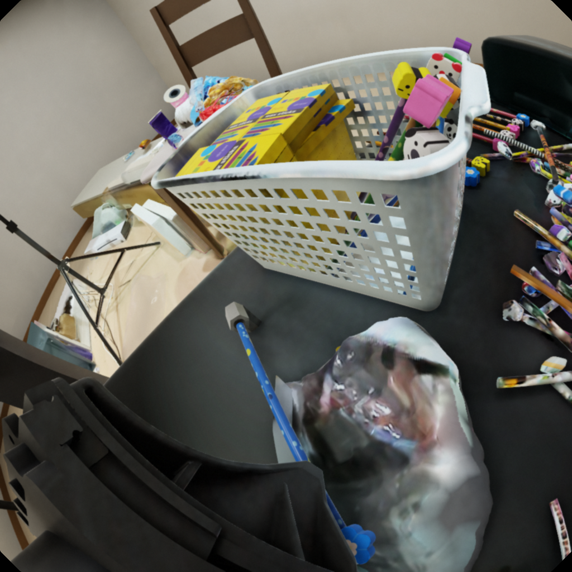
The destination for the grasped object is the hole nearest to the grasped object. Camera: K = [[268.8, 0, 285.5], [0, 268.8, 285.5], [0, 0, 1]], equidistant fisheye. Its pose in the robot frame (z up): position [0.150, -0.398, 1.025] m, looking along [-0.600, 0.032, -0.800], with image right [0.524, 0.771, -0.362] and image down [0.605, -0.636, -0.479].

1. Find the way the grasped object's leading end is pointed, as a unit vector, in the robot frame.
[-0.96, 0.04, -0.26]
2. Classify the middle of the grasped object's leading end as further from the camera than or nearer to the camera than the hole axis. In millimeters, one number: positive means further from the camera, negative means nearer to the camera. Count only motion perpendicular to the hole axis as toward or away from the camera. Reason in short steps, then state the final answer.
Leading end at [240, 325], hole at [239, 324]
Gap along the axis ≈ 2.1 mm
Pushed straight in, it lands at [239, 324]
Its miss has a component of 0.0 px further from the camera
Scale that way ≈ 0.96 px/mm
Offset = 0.0 / 0.96 = 0.0 mm
Answer: 0.0
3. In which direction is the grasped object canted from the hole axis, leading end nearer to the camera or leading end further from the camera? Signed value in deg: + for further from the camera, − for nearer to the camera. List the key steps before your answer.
If it were straight, the grasped object would be seen about 34° from end-on
It's seen about 40° from end-on
Its rear end leans 40 - 34 = 6° further from the camera, so its leading end points nearer to the camera
Answer: -6
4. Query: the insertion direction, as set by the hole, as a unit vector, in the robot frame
[-0.93, 0.00, -0.36]
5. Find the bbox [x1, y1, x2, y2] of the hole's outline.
[233, 318, 245, 329]
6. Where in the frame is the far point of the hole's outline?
[241, 328]
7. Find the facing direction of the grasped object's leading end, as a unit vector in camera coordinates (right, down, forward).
[-0.38, -0.48, 0.79]
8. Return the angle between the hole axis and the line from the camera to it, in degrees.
34
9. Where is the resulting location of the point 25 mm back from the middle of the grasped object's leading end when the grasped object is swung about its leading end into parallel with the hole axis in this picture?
[247, 341]
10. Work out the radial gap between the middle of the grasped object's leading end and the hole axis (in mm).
0.2
